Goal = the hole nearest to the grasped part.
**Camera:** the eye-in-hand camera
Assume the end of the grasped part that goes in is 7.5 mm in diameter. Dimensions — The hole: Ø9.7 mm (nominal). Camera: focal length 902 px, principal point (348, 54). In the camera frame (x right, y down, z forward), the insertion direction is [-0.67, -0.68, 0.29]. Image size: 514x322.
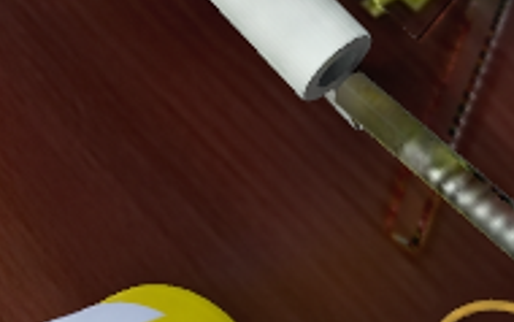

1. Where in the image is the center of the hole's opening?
(337, 68)
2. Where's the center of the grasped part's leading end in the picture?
(348, 88)
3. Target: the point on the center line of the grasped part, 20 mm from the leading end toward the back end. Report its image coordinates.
(430, 157)
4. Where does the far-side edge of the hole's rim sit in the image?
(342, 74)
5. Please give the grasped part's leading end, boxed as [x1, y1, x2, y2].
[334, 71, 362, 104]
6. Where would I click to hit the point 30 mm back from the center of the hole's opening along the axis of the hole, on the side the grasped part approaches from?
(452, 187)
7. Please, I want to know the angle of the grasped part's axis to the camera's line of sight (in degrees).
68.2
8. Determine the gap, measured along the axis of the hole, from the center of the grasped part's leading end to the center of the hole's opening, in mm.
4.0
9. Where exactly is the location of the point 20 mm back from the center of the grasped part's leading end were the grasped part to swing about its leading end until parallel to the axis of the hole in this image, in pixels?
(424, 167)
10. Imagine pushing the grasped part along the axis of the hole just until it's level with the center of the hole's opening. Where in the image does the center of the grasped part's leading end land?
(333, 72)
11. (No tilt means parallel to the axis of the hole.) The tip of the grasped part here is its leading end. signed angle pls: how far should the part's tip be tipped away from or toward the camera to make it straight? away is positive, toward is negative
-6.4°
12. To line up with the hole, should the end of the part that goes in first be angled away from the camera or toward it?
toward
